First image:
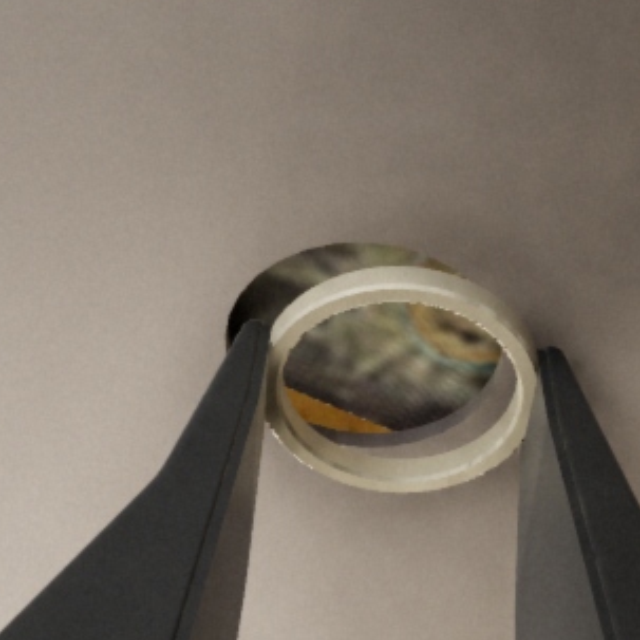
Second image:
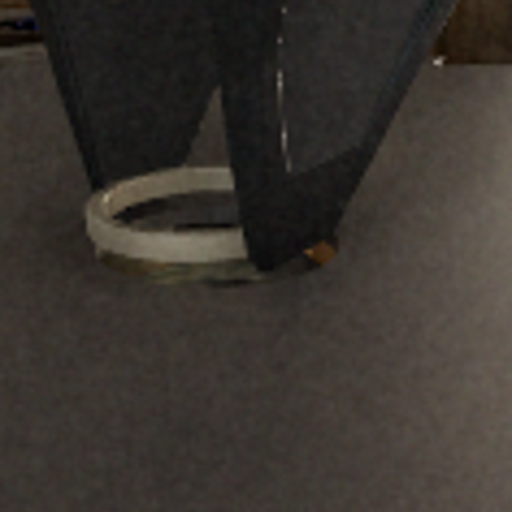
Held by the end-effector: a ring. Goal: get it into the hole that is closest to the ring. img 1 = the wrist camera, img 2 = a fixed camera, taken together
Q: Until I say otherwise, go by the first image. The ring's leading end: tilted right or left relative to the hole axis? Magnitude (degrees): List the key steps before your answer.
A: Leading end at (400, 374)
10 mm back along its center line: (397, 441)
If it were straight, that would be at (396, 443)
The difference has a component of 0.9 px right
At about 9.71 px/mm, that's 0.9 / 9.71 = 0.1 mm
Its rear end leans asin(0.1 / 10) = 1° that way, so its leading end points left
Answer: Left, 1°

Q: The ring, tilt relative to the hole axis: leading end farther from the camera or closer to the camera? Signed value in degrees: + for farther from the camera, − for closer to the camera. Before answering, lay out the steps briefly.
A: Leading end at (400, 374)
10 mm back along its center line: (397, 441)
If it were straight, that would be at (396, 443)
The difference has a component of 2.0 px closer to the camera
At about 6.74 px/mm, that's 2.0 / 6.74 = 0.3 mm
Its rear end leans asin(0.3 / 10) = 2° that way, so its leading end points farther from the camera
Answer: 2

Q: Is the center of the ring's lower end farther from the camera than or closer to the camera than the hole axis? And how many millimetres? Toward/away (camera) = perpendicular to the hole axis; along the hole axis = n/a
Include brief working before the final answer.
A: The first image: leading end at (400, 374), hole at (364, 350)
The second image: leading end at (205, 221), hole at (217, 243)
Let g be the gap along the axis, d the offset away from the first image's camera, and s the offset to the right in the first image
s ≈ 4.1 mm
In the first image it looks 2.3 mm out along the axis: 0.69 g + 0.72 d - 0.01 s = 2.3
In the second image it looks 3.0 mm out along the axis: 0.94 g + 0.22 d + 0.24 s = 3.0
Solving: g = 1.8 mm, d = 1.5 mm
Answer: Farther, 1.5 mm

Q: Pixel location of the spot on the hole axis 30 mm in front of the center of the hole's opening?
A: (345, 579)

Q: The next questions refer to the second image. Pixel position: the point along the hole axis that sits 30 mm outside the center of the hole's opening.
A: (215, 6)

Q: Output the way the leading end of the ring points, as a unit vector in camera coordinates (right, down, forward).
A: [-0.01, 0.90, 0.43]

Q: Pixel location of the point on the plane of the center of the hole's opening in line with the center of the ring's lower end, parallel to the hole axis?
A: (205, 233)

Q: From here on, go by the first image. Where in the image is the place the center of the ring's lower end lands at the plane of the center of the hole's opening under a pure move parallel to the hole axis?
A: (400, 363)

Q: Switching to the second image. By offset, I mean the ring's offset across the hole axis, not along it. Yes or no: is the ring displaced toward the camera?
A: No

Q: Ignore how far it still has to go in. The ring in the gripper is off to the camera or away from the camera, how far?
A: Away from the camera, 4.1 mm.
